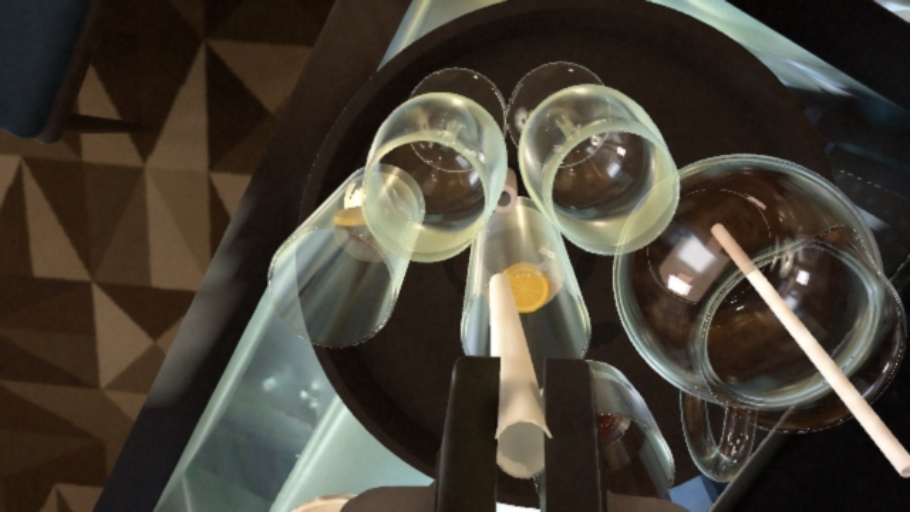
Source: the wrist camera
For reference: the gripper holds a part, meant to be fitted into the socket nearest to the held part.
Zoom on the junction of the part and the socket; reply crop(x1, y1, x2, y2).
crop(380, 170, 590, 380)
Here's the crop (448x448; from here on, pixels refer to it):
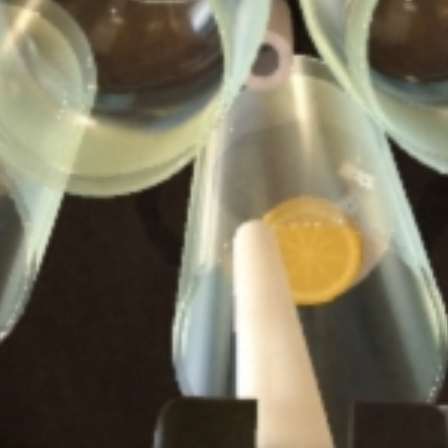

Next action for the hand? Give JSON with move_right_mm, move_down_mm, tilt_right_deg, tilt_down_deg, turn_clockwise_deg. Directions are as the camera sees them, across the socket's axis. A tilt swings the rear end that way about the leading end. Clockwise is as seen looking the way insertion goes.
{"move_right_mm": 0.8, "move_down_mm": 0.5, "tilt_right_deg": -1, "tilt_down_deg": 13, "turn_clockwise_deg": 0}
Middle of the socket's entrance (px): (262, 60)
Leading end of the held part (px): (255, 241)
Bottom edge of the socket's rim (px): (262, 77)
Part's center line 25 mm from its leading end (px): (257, 257)
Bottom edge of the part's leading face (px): (255, 263)
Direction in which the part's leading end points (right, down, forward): [0.04, -0.07, 1.00]
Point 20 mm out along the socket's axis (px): (262, 77)
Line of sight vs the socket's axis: 13°
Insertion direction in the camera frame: [0.06, -0.30, 0.95]

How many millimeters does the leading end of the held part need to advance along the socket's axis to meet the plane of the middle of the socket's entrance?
Can't tell exactly from nearly end-on: roughly 143 to 188 mm. A side view would help.
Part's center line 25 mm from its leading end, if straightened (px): (254, 290)
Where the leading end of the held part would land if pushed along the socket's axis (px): (259, 58)
